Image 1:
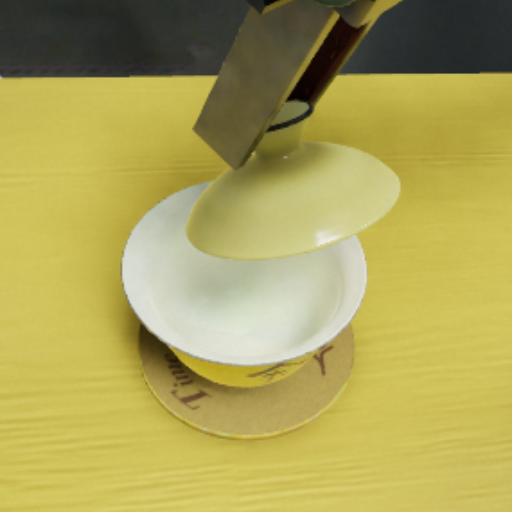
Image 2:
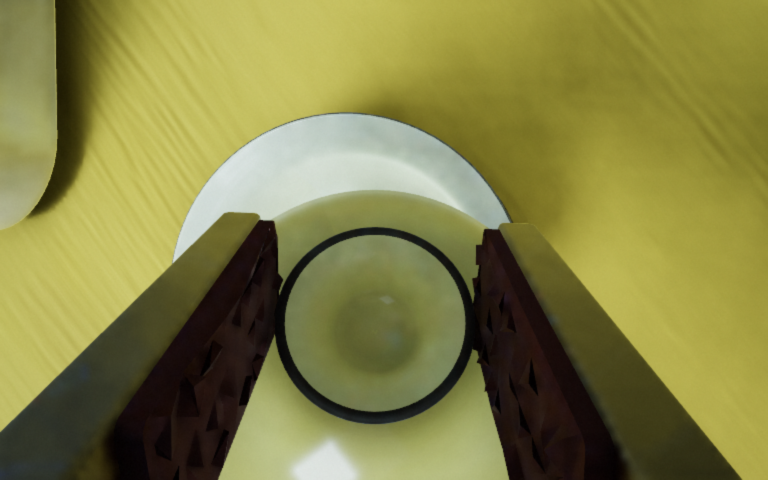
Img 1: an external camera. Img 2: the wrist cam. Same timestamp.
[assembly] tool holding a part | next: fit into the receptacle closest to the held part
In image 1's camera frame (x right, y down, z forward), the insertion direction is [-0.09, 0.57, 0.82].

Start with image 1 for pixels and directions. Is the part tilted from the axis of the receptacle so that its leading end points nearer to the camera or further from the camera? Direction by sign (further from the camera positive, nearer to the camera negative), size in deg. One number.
-20
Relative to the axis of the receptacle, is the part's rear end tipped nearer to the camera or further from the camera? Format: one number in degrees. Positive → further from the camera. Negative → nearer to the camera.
+20
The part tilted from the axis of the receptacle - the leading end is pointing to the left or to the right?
Right
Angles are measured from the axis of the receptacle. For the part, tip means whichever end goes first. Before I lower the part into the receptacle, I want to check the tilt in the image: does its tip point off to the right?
Yes
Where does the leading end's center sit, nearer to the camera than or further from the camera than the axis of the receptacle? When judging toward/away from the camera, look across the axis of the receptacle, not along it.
Further
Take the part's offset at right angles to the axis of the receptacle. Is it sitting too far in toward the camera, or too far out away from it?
Too far out away from it
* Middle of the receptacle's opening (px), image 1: (246, 260)
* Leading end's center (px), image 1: (291, 205)
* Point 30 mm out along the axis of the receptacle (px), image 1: (248, 200)
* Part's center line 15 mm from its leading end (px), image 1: (281, 163)
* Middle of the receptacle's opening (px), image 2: (339, 294)
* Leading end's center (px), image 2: (374, 358)
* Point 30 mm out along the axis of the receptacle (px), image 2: (302, 312)
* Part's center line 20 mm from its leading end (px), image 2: (375, 335)
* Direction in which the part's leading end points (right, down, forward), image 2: [-0.02, 0.41, 0.91]
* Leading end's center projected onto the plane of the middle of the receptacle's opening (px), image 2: (389, 336)
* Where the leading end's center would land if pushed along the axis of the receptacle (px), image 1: (286, 250)
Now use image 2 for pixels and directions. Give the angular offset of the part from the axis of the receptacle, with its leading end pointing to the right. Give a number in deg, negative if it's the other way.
-8
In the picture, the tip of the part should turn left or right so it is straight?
right
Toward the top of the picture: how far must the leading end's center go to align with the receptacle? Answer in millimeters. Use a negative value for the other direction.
+10
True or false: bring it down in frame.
False
